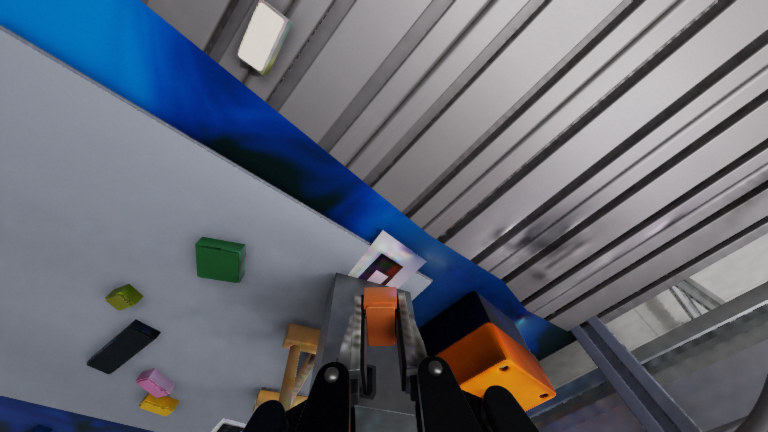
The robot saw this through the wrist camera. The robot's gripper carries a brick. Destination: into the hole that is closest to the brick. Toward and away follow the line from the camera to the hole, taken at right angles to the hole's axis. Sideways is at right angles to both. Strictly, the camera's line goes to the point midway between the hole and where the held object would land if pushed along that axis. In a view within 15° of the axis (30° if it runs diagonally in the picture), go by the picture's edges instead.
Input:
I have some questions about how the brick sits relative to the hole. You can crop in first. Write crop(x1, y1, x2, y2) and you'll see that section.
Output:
crop(300, 280, 450, 430)
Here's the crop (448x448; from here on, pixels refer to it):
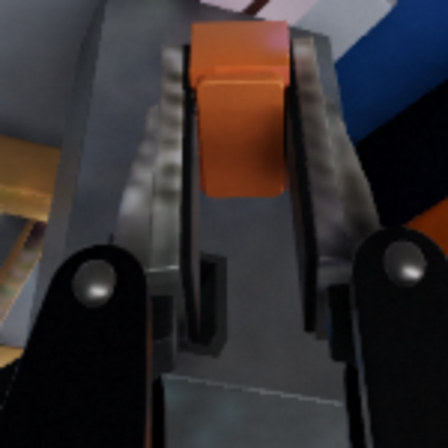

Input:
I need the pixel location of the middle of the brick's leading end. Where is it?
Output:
(244, 171)

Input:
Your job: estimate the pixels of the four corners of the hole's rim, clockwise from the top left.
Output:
(119, 244), (216, 263), (216, 347), (111, 329)

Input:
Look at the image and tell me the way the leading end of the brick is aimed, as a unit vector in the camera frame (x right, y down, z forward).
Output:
[0.02, 0.85, 0.53]

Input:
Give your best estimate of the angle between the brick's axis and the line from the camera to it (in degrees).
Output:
34 degrees

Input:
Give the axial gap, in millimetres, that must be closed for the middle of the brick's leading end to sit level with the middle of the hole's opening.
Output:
36.9 mm

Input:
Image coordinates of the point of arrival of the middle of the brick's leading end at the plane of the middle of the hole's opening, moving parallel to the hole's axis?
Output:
(176, 288)

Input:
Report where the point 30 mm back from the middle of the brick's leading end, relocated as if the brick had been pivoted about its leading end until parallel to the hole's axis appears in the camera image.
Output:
(311, 56)

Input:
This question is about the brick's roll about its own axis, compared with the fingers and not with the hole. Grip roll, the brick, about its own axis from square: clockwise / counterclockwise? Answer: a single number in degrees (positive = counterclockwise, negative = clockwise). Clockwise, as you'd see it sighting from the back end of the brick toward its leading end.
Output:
-2

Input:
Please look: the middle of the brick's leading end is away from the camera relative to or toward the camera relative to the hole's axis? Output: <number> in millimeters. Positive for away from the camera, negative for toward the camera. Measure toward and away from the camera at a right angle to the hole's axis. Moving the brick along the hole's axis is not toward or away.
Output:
2.2

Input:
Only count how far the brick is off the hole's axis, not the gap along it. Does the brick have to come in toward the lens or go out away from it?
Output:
in

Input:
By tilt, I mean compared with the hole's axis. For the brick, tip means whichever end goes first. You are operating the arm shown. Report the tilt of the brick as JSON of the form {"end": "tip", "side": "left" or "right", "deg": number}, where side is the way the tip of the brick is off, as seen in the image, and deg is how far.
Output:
{"end": "tip", "side": "right", "deg": 19}

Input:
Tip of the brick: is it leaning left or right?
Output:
Right.

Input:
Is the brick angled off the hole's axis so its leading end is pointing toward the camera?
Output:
No

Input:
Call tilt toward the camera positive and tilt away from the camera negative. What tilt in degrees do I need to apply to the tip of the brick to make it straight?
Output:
+13°

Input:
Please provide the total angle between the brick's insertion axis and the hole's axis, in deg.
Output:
23 degrees
